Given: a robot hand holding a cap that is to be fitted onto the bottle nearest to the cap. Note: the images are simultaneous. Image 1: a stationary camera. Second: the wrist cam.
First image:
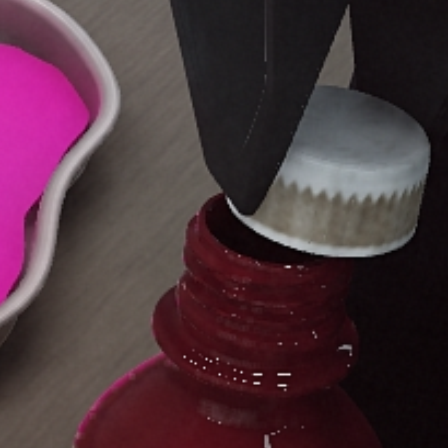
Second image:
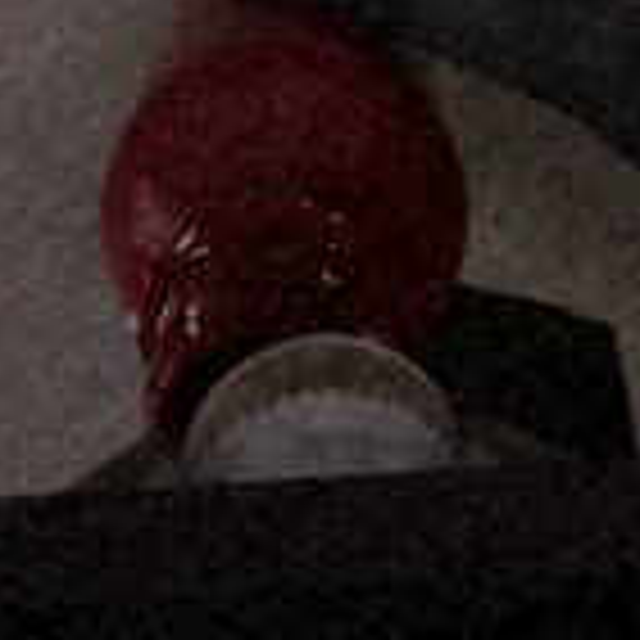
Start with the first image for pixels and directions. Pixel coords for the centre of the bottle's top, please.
[273, 225]
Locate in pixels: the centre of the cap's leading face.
[320, 209]
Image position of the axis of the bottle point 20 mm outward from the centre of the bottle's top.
[292, 116]
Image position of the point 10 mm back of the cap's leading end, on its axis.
[332, 153]
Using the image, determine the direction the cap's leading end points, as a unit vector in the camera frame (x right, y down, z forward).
[-0.12, 0.88, 0.47]
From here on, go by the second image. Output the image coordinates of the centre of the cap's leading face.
[322, 469]
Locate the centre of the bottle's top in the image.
[262, 429]
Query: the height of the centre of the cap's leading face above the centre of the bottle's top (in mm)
3.1
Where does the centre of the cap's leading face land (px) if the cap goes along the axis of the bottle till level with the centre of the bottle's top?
[323, 451]
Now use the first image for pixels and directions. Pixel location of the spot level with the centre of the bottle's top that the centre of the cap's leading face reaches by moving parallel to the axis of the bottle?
[317, 225]
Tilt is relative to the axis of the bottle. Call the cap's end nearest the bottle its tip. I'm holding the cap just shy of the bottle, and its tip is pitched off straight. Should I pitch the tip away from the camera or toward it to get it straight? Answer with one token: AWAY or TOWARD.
AWAY
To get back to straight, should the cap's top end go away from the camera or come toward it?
Toward
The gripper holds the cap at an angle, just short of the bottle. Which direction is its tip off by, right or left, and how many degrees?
Left, 2 degrees
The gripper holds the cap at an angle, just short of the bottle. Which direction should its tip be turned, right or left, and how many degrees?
Right, 2 degrees
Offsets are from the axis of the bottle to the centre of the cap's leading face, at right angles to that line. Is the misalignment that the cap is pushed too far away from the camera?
Yes
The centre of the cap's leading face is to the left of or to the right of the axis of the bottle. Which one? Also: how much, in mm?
6.8 mm right
